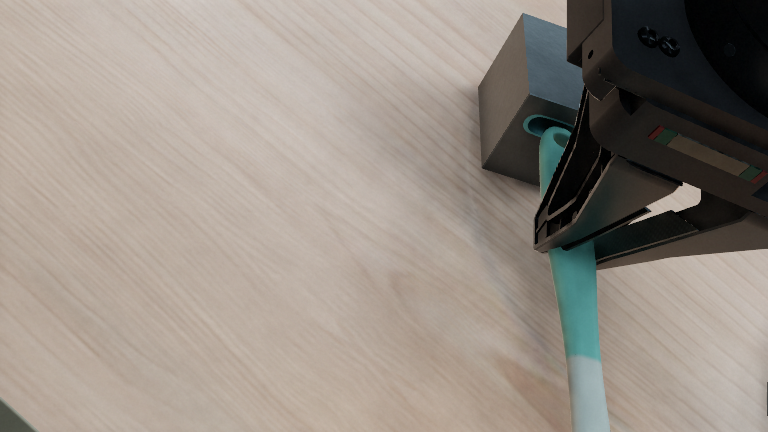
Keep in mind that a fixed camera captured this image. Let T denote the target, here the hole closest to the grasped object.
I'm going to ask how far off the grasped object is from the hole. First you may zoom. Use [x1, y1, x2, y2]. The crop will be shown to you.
[520, 80, 630, 190]
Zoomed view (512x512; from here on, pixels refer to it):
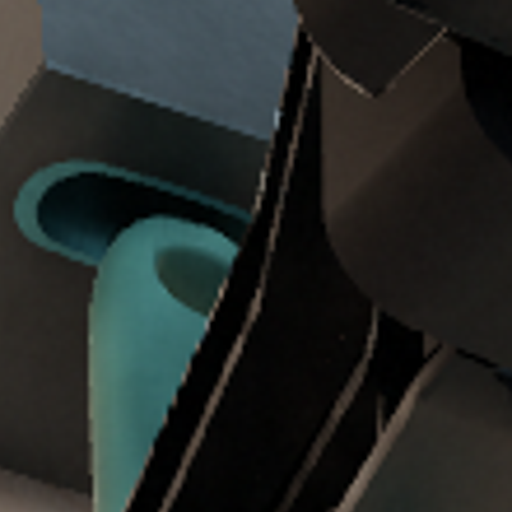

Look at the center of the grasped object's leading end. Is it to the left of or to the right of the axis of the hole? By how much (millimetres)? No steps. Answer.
right, 2.0 mm

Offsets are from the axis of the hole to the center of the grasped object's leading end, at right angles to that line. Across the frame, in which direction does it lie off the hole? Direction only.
right

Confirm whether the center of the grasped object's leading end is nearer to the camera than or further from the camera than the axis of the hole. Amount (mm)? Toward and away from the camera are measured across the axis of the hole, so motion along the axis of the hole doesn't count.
nearer, 1.0 mm

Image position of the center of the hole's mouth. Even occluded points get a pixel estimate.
(149, 231)

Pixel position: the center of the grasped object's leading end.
(178, 236)

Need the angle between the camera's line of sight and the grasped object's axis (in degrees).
40 degrees

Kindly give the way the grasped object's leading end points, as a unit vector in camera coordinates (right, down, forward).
[0.02, -0.69, 0.73]

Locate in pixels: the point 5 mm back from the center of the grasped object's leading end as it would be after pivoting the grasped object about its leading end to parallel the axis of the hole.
(183, 282)

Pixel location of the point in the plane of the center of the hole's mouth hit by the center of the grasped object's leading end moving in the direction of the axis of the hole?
(176, 218)
